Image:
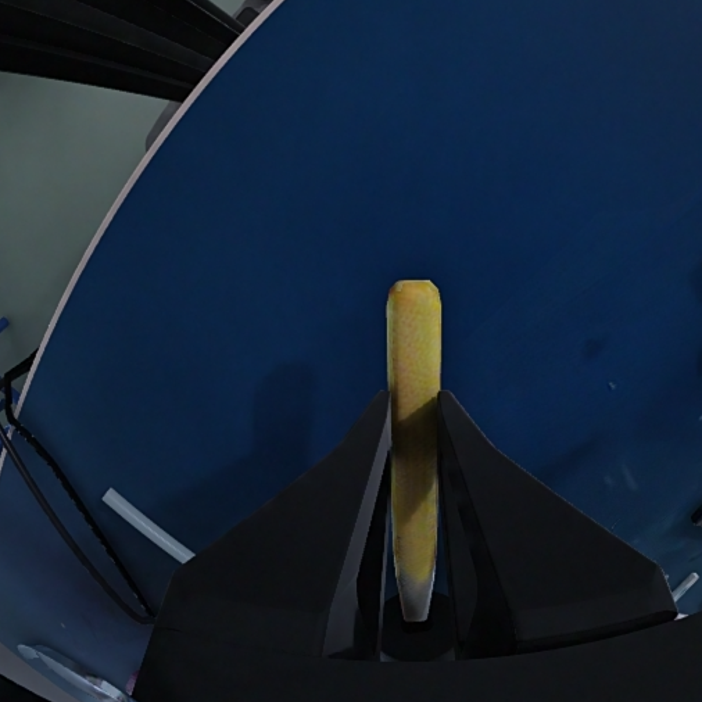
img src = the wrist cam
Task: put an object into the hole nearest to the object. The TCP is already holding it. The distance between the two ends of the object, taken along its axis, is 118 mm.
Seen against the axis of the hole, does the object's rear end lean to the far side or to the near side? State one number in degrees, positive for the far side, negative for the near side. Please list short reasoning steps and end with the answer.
Leading end at (415, 617)
50 mm back along its center line: (414, 514)
If it were straight, that would be at (391, 527)
The difference has a component of 10.1 px to the far side
At about 2.41 px/mm, that's 10.1 / 2.41 = 4.2 mm
Its rear end leans asin(4.2 / 50) = 5° that way, so its leading end points to the near side
So: 5

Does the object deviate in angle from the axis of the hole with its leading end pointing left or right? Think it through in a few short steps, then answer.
Leading end at (415, 617)
50 mm back along its center line: (414, 514)
If it were straight, that would be at (391, 527)
The difference has a component of 25.8 px right
At about 3.55 px/mm, that's 25.8 / 3.55 = 7.3 mm
Its rear end leans asin(7.3 / 50) = 8° that way, so its leading end points left
So: Left
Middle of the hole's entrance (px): (417, 624)
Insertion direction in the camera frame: [0.12, 0.97, 0.22]
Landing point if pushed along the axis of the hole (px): (417, 625)
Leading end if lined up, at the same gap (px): (414, 616)
